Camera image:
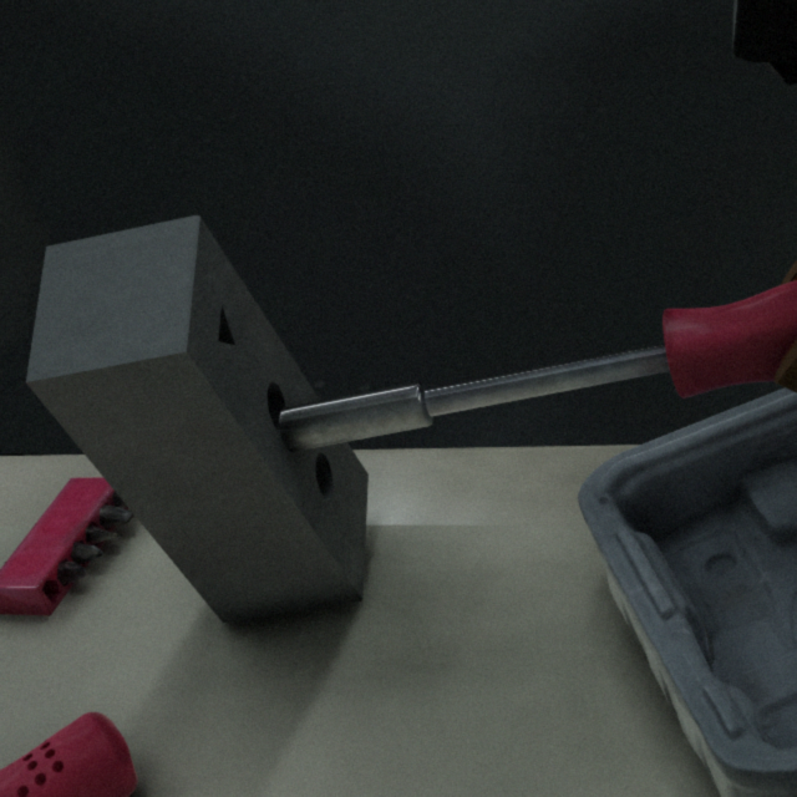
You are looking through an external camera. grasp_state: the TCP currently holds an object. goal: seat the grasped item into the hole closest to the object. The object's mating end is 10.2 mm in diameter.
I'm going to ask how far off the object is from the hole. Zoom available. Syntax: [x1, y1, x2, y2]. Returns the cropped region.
[240, 310, 480, 550]
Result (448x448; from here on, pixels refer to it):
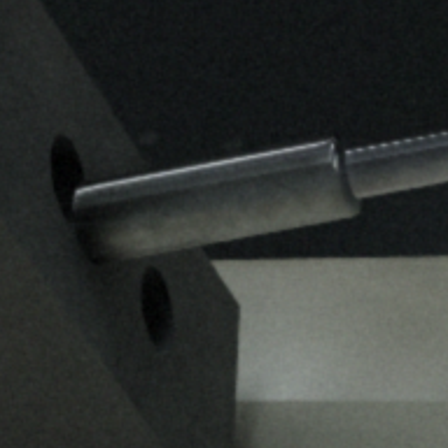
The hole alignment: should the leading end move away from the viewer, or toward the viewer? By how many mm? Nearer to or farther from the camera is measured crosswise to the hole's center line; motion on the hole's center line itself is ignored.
Toward, 3.1 mm
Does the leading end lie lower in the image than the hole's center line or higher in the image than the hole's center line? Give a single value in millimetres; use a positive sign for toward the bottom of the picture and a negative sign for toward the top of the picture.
5.6
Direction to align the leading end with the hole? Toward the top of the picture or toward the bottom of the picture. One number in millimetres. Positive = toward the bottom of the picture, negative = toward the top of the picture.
-5.6
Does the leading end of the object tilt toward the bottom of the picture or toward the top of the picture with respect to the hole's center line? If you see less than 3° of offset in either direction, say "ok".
ok
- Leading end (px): [87, 223]
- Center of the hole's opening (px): [68, 180]
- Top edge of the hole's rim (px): [60, 133]
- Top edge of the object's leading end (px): [79, 182]
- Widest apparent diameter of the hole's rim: 94 px
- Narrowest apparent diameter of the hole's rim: 32 px
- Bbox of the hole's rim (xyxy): [50, 133, 86, 226]
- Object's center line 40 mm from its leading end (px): [405, 163]
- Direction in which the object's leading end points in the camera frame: [-0.94, 0.18, 0.28]
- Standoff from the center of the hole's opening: 0.2 mm
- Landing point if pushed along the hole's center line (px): [85, 224]
